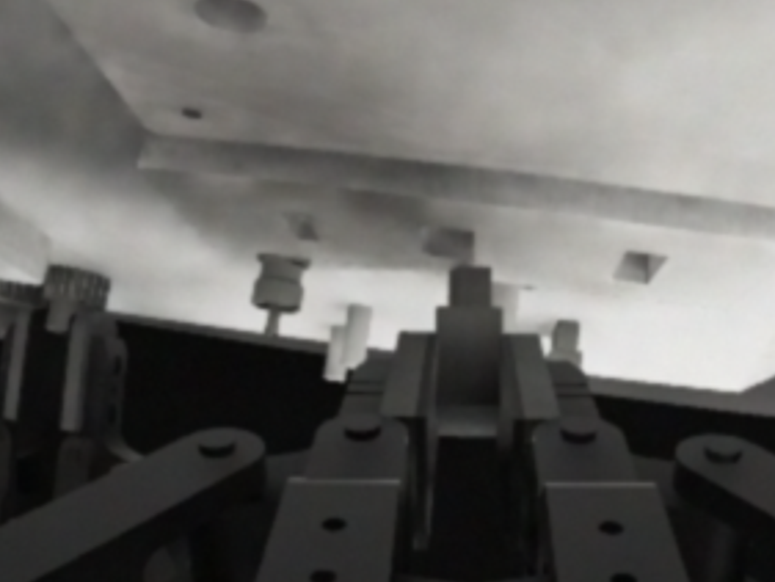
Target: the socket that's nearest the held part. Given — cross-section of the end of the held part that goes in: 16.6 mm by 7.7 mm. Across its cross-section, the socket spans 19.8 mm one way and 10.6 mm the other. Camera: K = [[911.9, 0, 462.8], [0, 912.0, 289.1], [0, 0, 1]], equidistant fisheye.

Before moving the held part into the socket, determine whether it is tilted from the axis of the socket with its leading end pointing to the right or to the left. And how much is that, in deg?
Left, 6 degrees
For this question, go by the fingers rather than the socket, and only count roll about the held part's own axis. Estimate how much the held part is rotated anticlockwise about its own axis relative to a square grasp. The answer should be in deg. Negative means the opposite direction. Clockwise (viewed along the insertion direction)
0
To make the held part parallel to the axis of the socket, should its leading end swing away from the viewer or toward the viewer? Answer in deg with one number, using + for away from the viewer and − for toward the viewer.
-10
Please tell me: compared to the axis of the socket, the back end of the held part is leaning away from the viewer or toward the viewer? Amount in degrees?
Toward, 10 degrees
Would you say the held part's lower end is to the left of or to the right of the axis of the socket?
Right
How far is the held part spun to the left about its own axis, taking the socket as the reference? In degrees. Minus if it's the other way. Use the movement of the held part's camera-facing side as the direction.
0
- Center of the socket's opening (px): [446, 244]
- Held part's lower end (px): [469, 284]
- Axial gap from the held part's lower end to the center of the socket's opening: 7 mm
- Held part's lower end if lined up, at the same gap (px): [441, 281]
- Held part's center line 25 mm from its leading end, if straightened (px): [452, 415]
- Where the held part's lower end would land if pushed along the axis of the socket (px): [474, 248]
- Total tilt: 12 degrees
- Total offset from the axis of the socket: 5 mm
